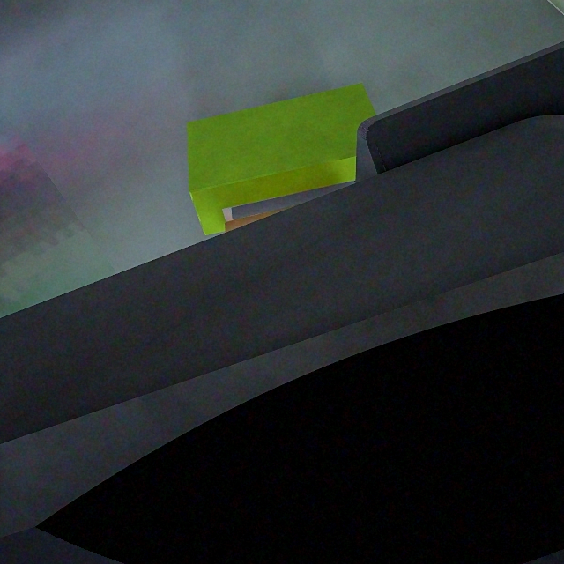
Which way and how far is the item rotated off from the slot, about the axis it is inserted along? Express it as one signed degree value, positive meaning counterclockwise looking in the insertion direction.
+3°
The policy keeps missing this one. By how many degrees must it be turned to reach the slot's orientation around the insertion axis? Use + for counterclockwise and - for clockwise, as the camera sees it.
-3°
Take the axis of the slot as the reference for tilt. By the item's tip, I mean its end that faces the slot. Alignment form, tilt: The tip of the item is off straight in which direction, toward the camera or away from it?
The tip is off straight by 8° away from the camera.
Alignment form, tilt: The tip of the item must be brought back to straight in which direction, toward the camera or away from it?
The tip must be brought back 8° toward the camera.
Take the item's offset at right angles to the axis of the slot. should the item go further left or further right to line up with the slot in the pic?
further right
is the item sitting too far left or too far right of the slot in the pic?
too far left
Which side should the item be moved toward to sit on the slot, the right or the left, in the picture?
right
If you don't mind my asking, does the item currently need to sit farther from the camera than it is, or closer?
closer
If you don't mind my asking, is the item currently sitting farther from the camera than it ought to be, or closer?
farther
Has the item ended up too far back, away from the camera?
Yes
